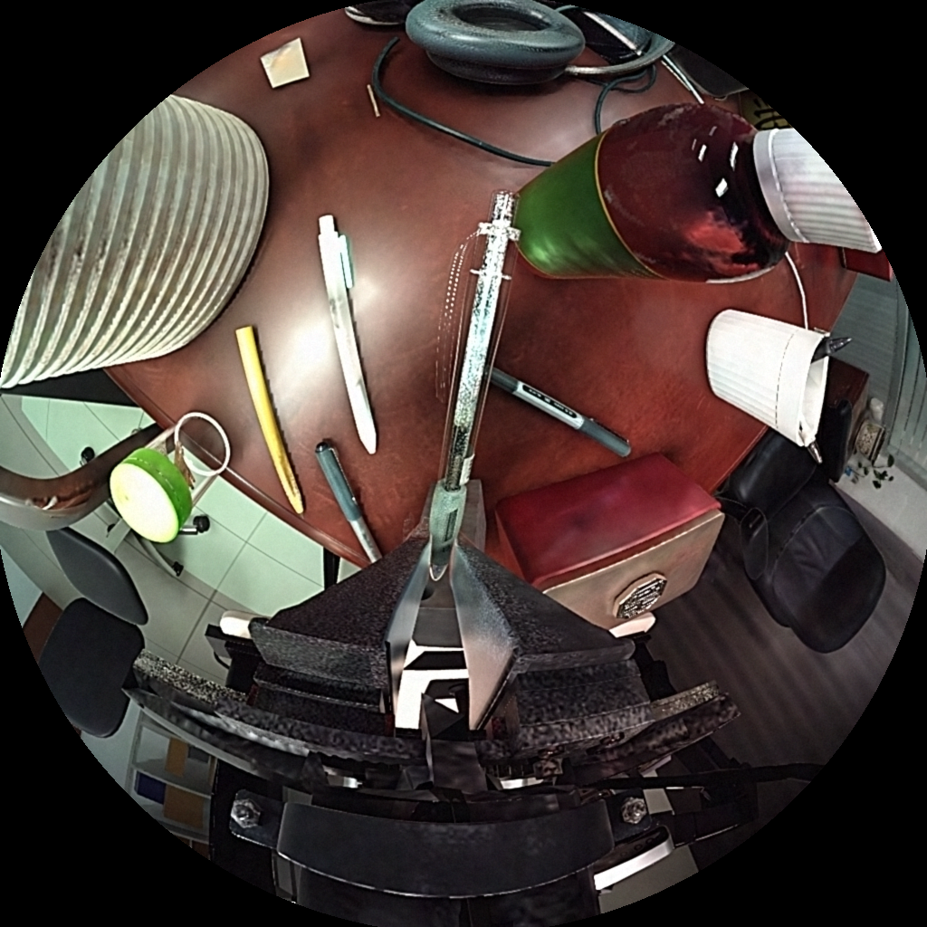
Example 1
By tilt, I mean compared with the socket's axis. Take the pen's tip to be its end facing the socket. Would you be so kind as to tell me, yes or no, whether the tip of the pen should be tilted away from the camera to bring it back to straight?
No
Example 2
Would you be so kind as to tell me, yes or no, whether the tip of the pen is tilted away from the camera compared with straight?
Yes
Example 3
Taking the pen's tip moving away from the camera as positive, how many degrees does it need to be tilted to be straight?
-12°
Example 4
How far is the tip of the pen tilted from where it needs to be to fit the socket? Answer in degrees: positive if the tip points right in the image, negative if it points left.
-13°
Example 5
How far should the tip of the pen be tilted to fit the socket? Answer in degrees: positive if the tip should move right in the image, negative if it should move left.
+13°
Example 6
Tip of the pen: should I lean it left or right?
Right.
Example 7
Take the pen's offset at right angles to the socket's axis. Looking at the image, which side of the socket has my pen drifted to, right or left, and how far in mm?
Right, 7.7 mm
